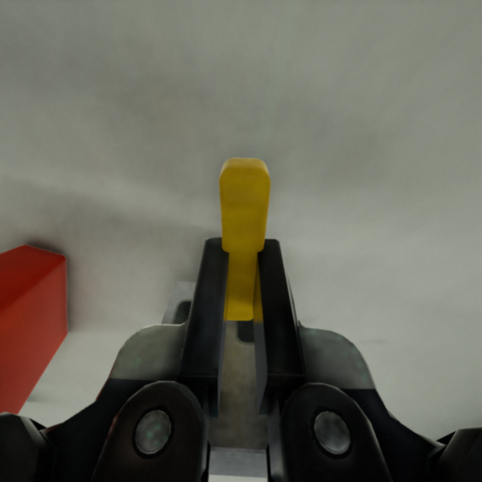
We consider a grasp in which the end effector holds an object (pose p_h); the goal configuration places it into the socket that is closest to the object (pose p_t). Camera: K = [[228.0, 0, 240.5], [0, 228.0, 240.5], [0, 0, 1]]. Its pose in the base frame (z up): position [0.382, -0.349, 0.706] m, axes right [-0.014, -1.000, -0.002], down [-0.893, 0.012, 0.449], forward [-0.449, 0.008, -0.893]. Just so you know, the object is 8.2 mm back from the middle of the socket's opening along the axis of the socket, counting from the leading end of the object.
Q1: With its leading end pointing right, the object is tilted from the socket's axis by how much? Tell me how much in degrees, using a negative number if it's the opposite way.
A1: 1

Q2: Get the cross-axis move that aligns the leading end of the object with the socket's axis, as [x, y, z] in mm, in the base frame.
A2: [-0.5, -7.4, 0.0]

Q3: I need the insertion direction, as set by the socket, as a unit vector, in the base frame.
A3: [-0.98, 0.06, -0.21]

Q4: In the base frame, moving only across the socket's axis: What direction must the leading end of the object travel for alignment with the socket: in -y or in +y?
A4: -y

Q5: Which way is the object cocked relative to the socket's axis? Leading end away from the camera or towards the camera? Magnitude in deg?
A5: Towards, 2°

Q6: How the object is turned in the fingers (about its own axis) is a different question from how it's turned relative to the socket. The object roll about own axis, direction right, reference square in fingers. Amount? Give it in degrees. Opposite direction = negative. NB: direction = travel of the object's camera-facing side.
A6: -2

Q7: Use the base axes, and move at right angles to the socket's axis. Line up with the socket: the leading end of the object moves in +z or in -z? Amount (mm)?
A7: 0 mm

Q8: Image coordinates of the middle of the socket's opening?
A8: x=257, y=322

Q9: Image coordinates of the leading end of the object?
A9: x=238, y=309

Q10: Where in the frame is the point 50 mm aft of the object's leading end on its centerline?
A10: x=244, y=172

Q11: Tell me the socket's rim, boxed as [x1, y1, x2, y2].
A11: [237, 303, 278, 344]

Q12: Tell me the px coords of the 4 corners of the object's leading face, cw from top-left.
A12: x=226, y=295, x=252, y=297, x=252, y=324, x=223, y=322

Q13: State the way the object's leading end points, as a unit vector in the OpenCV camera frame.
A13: [-0.03, 0.80, 0.59]

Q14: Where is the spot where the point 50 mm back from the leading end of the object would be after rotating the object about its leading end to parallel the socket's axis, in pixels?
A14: x=247, y=176

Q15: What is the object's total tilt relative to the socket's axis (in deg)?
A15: 3°
